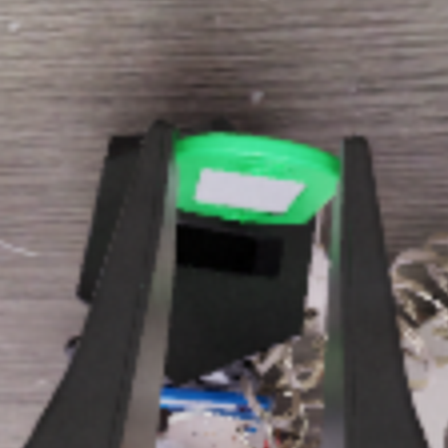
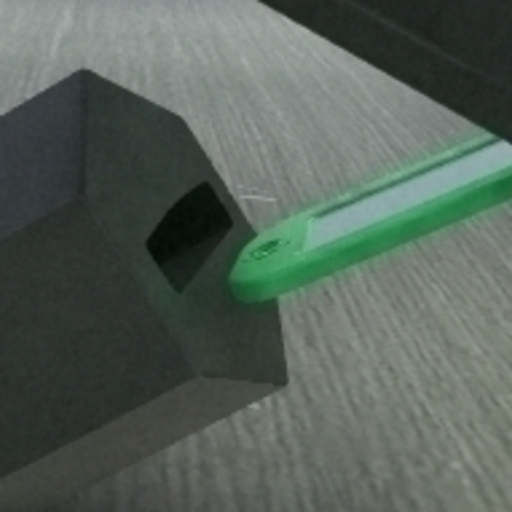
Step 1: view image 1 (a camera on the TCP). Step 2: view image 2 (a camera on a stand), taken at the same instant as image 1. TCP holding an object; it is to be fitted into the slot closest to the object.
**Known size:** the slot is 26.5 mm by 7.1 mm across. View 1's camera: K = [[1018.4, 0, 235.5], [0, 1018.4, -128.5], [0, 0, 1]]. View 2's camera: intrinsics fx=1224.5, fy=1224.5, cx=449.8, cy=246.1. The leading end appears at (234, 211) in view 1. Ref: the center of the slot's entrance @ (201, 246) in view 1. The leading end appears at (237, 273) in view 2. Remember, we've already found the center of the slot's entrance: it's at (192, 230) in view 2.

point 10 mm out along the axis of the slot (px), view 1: (207, 246)
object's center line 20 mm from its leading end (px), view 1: (245, 190)
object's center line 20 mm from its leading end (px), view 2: (404, 202)
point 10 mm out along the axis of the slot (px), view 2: (267, 189)
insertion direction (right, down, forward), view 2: [-0.87, 0.45, 0.19]
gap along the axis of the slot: 3.3 mm
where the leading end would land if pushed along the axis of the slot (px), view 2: (212, 286)
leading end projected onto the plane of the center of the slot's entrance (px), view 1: (232, 212)

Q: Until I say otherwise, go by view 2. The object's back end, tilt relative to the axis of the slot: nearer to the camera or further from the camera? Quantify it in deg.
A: further, 5 deg

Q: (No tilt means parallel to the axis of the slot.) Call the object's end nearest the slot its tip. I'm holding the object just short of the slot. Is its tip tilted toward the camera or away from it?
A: Toward the camera.

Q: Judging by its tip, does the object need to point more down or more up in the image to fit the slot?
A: down

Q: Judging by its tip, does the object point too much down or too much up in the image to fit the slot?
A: up

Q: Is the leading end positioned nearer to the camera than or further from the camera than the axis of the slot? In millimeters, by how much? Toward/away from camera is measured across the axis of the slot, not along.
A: nearer, 3.0 mm

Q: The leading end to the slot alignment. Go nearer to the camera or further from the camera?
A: further

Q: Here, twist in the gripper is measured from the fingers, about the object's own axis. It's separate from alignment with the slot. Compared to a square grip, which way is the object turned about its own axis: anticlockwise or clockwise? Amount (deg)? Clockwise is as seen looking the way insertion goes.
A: clockwise, 2 deg

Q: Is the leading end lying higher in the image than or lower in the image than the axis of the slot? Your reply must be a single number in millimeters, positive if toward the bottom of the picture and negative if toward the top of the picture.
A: 6.5

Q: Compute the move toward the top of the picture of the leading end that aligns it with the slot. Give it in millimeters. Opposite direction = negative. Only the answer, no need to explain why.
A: 6.5

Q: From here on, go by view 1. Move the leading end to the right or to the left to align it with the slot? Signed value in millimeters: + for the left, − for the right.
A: 4.9

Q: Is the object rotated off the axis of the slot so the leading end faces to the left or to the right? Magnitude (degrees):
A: right, 3 deg

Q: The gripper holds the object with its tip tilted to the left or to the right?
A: The tip is tilted to the right.
